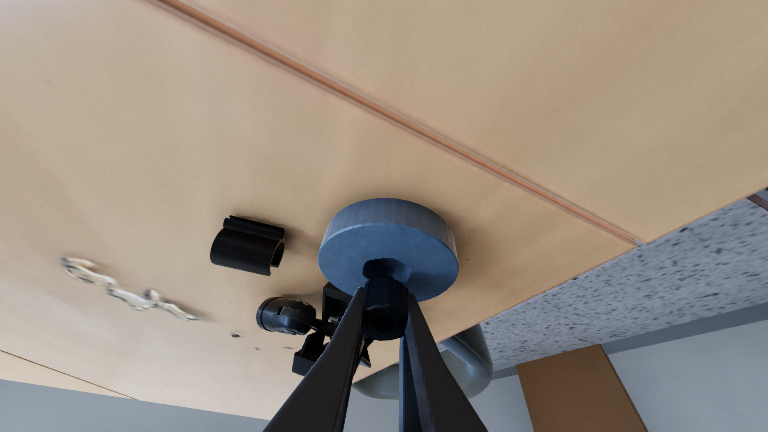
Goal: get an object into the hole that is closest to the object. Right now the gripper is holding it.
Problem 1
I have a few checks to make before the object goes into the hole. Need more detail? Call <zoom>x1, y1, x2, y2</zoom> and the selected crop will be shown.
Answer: <zoom>330, 240, 450, 360</zoom>
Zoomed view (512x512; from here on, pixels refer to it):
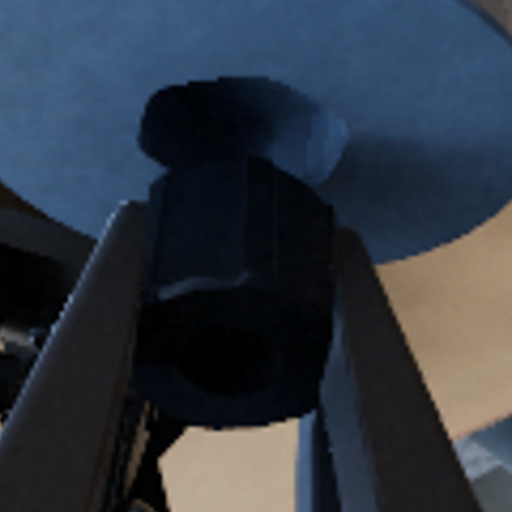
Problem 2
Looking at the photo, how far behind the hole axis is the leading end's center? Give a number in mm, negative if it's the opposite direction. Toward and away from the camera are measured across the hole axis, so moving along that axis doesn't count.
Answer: 4.6
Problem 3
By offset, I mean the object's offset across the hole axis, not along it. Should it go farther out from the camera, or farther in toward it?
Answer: Farther in toward the camera, 4.6 mm.
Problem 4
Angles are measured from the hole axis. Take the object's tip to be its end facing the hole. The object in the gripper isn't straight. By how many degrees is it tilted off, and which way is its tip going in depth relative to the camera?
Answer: 16°, tip away from the camera
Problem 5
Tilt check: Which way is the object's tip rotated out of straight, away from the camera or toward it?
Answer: The tip is rotated 16° away from the camera.
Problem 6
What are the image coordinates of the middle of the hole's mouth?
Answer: (241, 139)
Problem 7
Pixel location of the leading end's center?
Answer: (235, 226)
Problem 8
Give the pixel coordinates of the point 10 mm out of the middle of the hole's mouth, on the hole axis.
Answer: (232, 227)
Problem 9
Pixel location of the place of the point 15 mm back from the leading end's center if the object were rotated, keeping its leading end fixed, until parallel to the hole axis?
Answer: (221, 376)
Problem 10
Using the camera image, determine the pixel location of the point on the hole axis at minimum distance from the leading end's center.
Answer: (235, 204)
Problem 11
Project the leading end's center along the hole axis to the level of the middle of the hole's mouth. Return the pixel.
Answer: (241, 162)
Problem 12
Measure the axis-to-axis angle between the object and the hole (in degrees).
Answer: 16°
